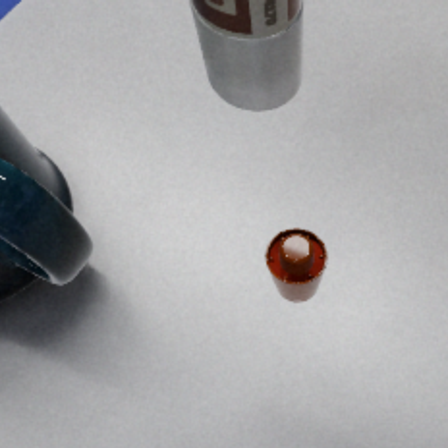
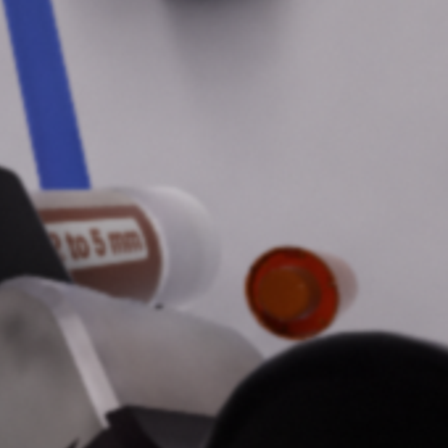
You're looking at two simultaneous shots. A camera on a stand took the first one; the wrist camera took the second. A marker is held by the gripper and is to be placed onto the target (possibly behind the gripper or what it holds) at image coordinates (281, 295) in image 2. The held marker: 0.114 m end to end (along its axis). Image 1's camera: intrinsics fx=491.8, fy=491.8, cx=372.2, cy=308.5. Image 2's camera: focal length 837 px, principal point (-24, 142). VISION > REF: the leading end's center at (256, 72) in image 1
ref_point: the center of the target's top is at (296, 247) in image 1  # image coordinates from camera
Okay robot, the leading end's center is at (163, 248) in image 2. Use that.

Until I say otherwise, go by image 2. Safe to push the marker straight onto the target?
Not yet. Move the marker 11 mm toward the bottom of the picture and 5 mm away from the viewer. Then slide it straight on.
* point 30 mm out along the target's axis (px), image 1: (294, 192)
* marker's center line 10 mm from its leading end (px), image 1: (250, 29)
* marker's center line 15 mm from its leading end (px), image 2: (109, 255)
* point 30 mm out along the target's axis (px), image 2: (221, 309)
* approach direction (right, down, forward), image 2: [0.62, 0.06, 0.78]
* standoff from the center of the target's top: 57 mm
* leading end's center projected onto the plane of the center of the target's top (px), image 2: (292, 238)
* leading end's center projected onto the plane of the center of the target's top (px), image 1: (273, 219)
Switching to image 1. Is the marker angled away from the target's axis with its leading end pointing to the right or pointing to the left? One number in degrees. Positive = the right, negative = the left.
0
